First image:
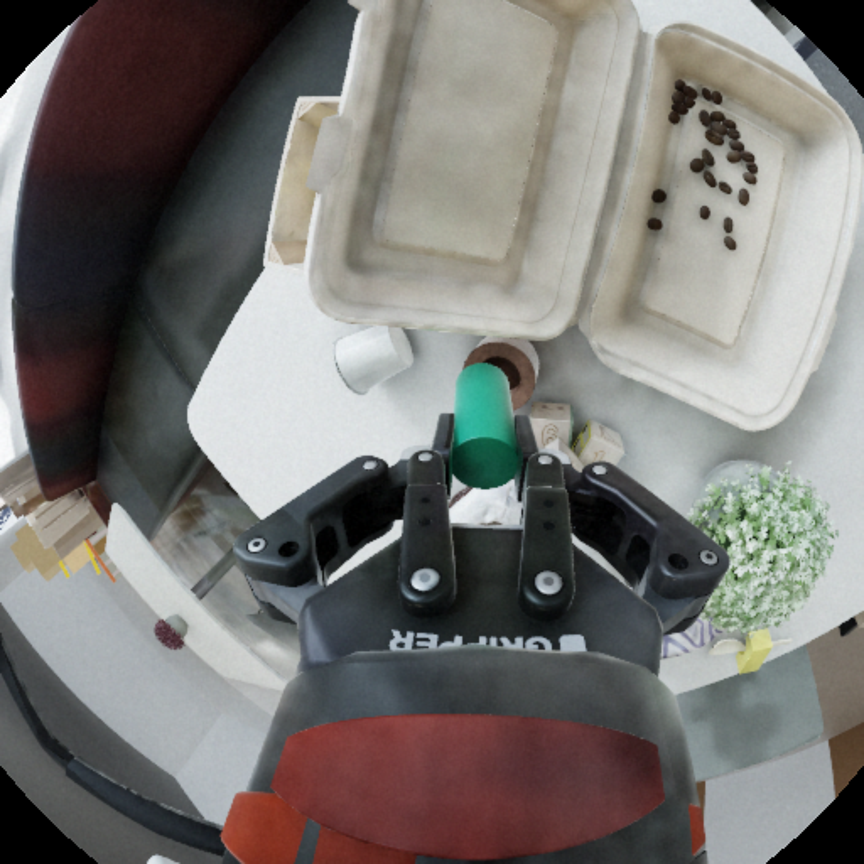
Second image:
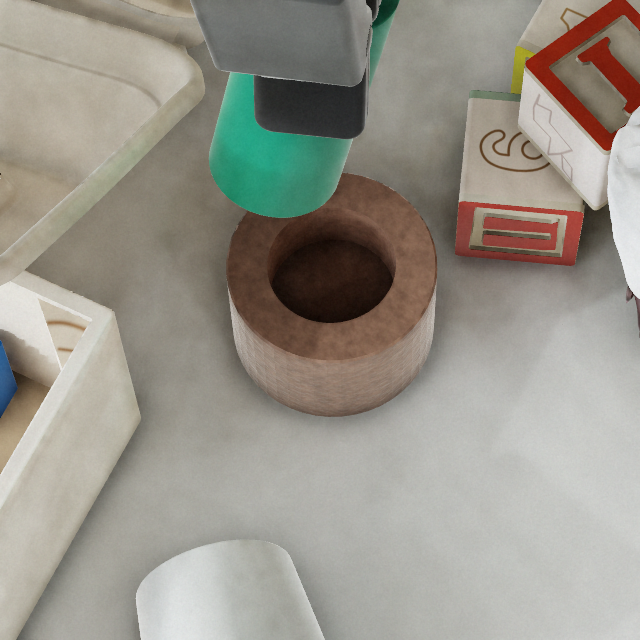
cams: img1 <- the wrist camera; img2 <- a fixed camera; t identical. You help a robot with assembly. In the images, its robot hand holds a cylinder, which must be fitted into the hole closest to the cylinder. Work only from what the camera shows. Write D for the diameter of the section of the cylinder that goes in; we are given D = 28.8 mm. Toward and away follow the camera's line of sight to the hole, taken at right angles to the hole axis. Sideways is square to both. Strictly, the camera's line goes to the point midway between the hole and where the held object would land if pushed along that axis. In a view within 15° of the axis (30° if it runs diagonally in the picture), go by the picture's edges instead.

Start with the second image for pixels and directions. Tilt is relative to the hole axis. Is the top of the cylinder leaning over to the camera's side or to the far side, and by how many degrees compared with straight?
To the far side, 10.5 degrees.
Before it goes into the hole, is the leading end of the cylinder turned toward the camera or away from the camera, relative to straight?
toward
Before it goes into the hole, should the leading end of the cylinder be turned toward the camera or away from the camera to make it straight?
away
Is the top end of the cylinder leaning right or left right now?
Right
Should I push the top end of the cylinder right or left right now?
Left
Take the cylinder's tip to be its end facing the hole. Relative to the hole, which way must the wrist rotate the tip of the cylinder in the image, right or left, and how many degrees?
Right, 12.2 degrees
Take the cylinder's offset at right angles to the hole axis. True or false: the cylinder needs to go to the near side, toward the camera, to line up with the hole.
True
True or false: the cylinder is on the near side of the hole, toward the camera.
False
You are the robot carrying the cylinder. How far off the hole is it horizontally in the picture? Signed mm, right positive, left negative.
-12 mm
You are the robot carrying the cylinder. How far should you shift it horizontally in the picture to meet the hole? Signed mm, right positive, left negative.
+12 mm
